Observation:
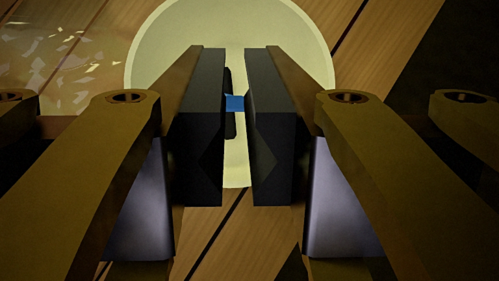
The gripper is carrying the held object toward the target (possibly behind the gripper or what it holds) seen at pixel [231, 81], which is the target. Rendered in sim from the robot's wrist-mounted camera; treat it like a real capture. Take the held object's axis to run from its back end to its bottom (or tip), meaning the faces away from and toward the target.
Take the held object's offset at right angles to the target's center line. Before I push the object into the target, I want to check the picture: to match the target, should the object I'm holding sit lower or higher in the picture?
higher

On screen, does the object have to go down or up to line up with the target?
Up

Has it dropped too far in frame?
Yes

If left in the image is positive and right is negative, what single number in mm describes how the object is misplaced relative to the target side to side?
-0.8 mm

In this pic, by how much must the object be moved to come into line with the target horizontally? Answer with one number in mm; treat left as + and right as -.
+0.8 mm
